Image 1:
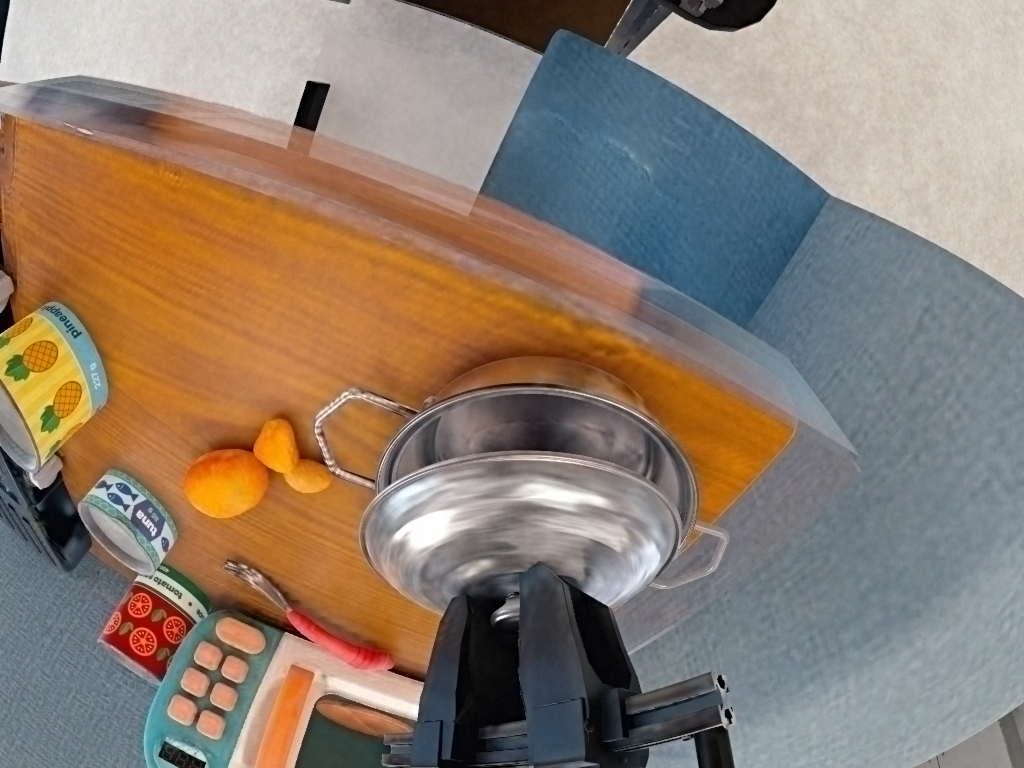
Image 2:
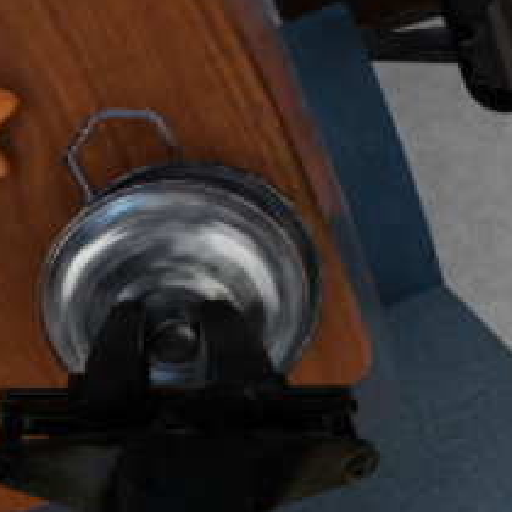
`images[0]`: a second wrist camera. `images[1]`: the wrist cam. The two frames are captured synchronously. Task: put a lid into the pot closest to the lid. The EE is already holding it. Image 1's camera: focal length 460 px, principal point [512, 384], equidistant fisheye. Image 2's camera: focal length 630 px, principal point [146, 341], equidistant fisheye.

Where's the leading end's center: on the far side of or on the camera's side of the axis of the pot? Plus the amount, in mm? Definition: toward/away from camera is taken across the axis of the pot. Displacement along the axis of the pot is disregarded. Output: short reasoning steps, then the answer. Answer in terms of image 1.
Image 1: leading end at [522, 553], pot at [534, 525]
Image 2: leading end at [175, 308], pot at [189, 296]
Let g be the gap along the axis, d the offset away from image 1's camera, and s the offset to the right in image 1
s ≈ -2.9 mm
In image 1 it looks 9.0 mm out along the axis: 0.76 g + 0.65 d + 0.01 s = 9.0
In image 2 it looks -5.2 mm across the axis (right is positive): -0.76 d + 0.65 s = -5.2
Solving: g = 8.1 mm, d = 4.4 mm
Answer: Far side, 4.4 mm

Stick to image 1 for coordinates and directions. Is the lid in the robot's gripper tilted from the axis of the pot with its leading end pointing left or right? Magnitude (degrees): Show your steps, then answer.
Leading end at [522, 553]
10 mm back along its center line: [522, 583]
If it were straight, that would be at [519, 580]
The difference has a component of 3.5 px right
At about 3.52 px/mm, that's 3.5 / 3.52 = 1.0 mm
Its back end leans asin(1.0 / 10) = 6° that way, so its leading end points left
Answer: Left, 6°

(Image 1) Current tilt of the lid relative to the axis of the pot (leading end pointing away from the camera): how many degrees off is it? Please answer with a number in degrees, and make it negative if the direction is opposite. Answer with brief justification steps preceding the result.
Leading end at [522, 553]
10 mm back along its center line: [522, 583]
If it were straight, that would be at [519, 580]
The difference has a component of 2.1 px away from the camera
At about 1.88 px/mm, that's 2.1 / 1.88 = 1.1 mm
Its back end leans asin(1.1 / 10) = 6° that way, so its leading end points towards the camera
Answer: -6

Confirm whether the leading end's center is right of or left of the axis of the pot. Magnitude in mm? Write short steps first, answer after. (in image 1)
Leading end at [522, 553], pot at [534, 525]
Gap along the axis ≈ 8.1 mm
Pushed straight in, it lands at [524, 533]
Its miss has a component of 9.5 px left
Scale that way ≈ 3.26 px/mm
Offset = 9.5 / 3.26 = 2.9 mm
Answer: Left, 2.9 mm
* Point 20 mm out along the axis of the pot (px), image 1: [529, 578]
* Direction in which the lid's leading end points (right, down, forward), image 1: [0.00, -0.62, 0.78]
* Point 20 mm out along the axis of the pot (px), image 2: [191, 318]
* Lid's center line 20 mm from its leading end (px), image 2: [176, 339]
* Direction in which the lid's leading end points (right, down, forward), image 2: [0.03, -0.55, 0.84]
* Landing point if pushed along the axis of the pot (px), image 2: [175, 300]
